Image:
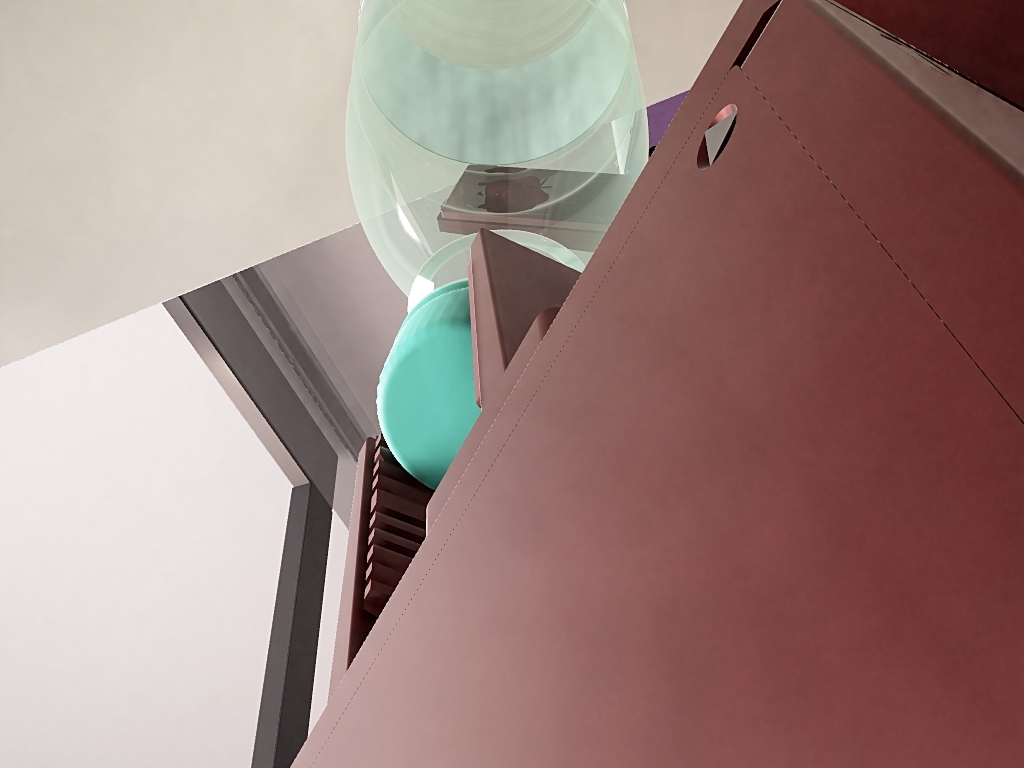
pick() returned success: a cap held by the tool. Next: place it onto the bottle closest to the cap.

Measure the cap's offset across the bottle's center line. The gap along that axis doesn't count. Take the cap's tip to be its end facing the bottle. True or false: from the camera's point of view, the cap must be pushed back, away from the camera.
True
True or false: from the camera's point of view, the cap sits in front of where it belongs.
True
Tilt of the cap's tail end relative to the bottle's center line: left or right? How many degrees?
Left, 8°
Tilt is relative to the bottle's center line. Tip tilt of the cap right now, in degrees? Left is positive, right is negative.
-8°
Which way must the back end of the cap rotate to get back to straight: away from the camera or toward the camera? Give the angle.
Away from the camera, 17°
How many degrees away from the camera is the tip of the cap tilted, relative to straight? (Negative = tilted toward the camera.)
17°
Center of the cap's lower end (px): (491, 369)
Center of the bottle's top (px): (503, 313)
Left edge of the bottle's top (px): (407, 316)
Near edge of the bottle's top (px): (501, 234)
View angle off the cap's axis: 26°
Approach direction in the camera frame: [-0.03, -0.67, 0.74]
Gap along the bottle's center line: 16.0 mm
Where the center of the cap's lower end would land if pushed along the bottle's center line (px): (490, 309)
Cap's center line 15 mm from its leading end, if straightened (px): (493, 433)
